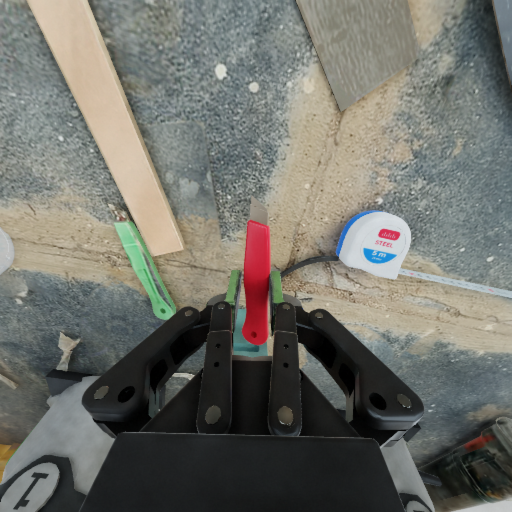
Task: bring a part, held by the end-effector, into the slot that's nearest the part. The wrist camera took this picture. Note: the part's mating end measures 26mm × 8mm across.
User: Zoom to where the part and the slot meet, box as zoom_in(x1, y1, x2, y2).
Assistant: zoom_in(170, 260, 300, 390)
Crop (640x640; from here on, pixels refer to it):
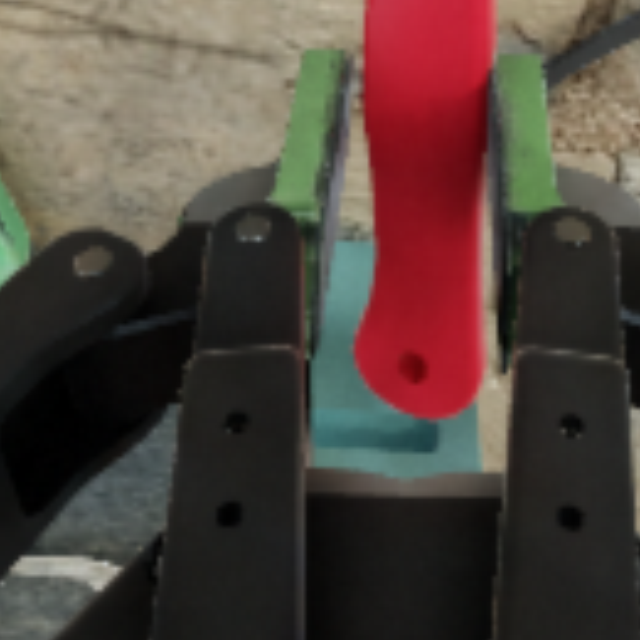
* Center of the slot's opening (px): (373, 430)
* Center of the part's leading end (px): (417, 405)
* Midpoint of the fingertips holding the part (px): (419, 108)
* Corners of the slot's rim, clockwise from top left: (308, 408), (439, 415), (440, 453), (303, 446)
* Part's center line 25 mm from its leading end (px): (419, 308)
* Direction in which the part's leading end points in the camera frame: [-0.02, 0.92, 0.40]
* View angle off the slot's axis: 41 degrees
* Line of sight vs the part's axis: 42 degrees
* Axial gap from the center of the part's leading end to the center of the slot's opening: 8 mm
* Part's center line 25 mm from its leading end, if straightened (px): (429, 308)
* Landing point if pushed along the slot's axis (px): (414, 432)
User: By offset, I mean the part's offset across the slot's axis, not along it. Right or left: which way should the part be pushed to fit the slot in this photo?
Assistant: It should be pushed to the left.
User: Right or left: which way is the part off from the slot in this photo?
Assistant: It's off to the right.
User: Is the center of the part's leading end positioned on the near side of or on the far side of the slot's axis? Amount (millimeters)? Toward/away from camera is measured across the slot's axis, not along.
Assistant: 1 mm to the far side
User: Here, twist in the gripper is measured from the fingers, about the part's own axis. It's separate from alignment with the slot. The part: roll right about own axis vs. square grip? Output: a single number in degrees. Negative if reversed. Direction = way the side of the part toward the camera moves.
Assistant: -18
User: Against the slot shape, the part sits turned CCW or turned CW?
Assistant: CW
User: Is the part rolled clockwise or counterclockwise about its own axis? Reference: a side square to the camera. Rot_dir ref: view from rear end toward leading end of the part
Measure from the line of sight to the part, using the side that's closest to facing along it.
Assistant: Clockwise
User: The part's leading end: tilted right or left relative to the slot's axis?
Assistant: Right
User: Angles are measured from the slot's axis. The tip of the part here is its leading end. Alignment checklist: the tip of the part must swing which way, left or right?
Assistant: left
